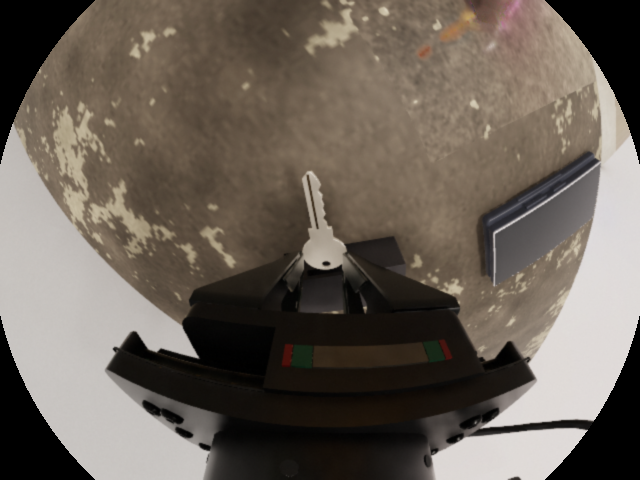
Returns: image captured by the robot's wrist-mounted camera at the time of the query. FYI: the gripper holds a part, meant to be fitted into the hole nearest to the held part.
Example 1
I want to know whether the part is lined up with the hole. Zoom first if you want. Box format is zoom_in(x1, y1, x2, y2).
zoom_in(260, 160, 440, 340)
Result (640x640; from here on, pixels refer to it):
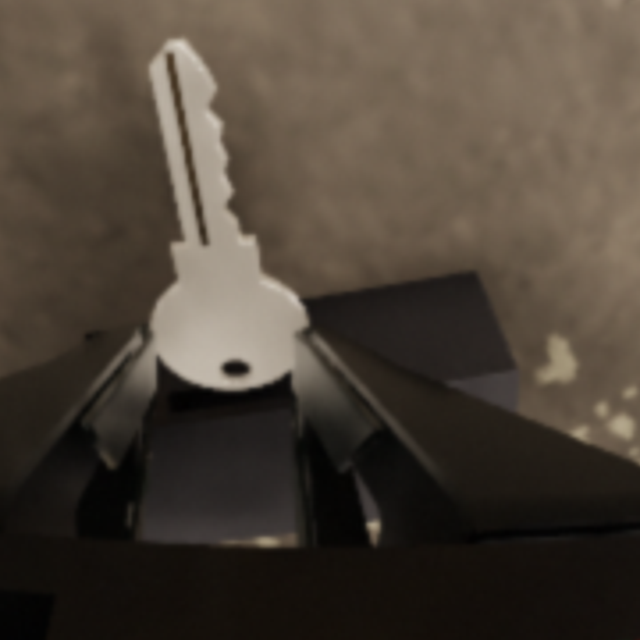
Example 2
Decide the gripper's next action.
Swing the part's rear end 2.5° to the left and 3.3° further from the camera, pivoting on its leading end. Turn it 2.8° anticlockwise, as seen from its rear end. Shift the part 7.4 mm further from the camera. Then push it straight in.
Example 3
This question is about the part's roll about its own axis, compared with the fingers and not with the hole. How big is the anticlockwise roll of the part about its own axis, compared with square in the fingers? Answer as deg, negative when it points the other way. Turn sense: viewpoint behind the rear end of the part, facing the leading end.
-1.1
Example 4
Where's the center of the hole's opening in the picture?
[242, 392]
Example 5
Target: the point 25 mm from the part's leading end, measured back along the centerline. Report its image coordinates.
[217, 270]
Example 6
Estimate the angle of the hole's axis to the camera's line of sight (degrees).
46.9
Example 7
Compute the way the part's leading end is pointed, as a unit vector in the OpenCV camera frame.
[0.15, 0.77, 0.62]
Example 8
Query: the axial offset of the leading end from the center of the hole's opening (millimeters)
8.2
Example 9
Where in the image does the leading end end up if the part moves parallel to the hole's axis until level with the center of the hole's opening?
[248, 420]
